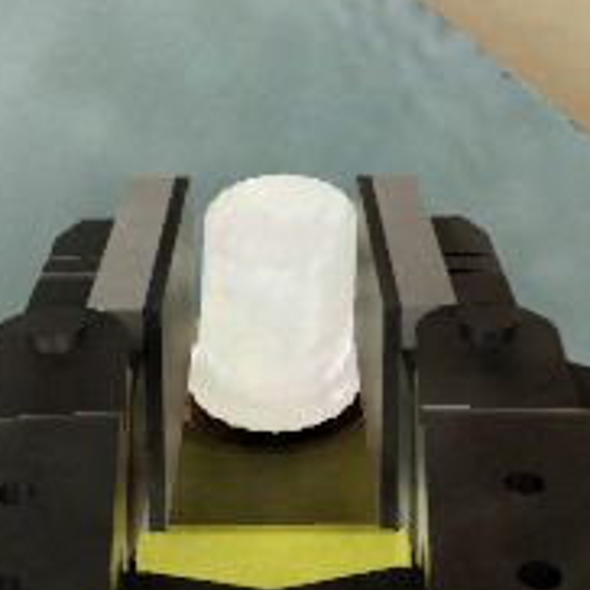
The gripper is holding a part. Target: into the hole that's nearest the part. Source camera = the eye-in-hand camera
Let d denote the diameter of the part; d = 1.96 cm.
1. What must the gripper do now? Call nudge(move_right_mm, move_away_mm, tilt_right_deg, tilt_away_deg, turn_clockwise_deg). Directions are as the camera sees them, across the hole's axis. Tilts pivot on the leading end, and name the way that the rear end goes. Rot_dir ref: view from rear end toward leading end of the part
nudge(0.1, 3.1, -4, 11, 0)
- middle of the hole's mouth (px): (277, 403)
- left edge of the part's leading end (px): (186, 385)
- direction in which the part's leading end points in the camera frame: [-0.02, 0.94, 0.35]
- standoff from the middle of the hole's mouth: 4.2 mm
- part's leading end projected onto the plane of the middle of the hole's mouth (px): (277, 416)
